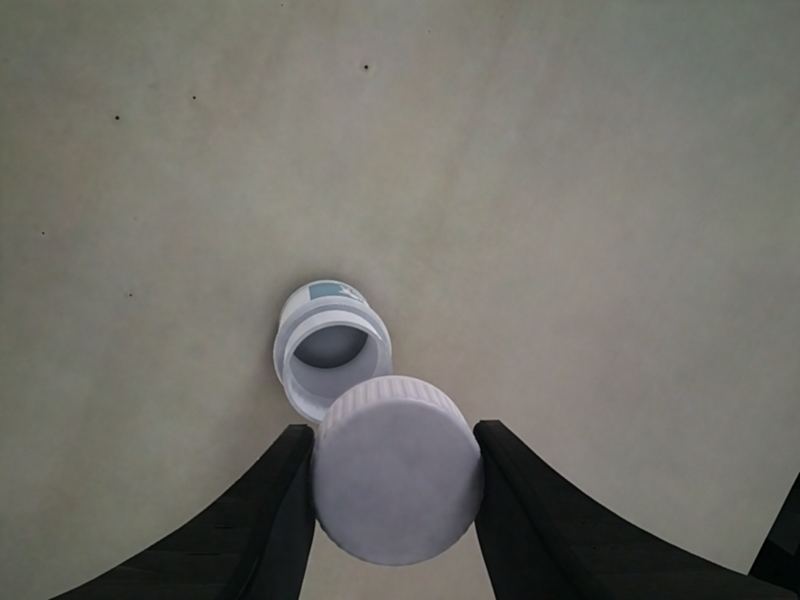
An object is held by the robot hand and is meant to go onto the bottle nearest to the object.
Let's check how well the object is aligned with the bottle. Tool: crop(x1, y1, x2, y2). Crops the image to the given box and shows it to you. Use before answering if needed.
crop(230, 170, 570, 510)
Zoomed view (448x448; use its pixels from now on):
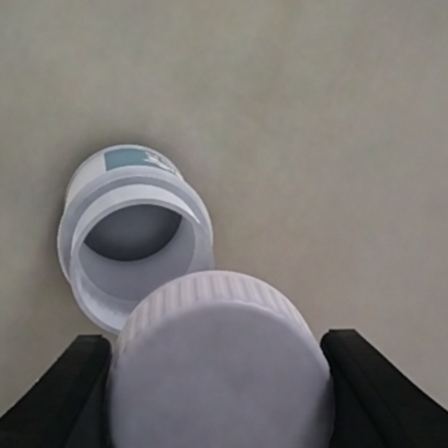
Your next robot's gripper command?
Swing the object's rear end 5° right and 6° away from the camera, pivoting on its leading end. Move the object 6.9 mm left and 12.2 mm toward the camera. Then slide it straight on.
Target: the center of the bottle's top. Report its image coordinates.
(143, 269)
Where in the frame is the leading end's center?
(214, 369)
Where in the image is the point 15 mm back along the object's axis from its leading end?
(220, 405)
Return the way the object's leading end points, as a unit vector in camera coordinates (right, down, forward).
[-0.07, -0.08, 0.99]
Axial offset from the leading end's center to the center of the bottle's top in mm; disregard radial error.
30.1 mm
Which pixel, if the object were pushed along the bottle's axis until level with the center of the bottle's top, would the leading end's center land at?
(190, 309)
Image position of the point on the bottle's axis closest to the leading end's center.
(156, 320)
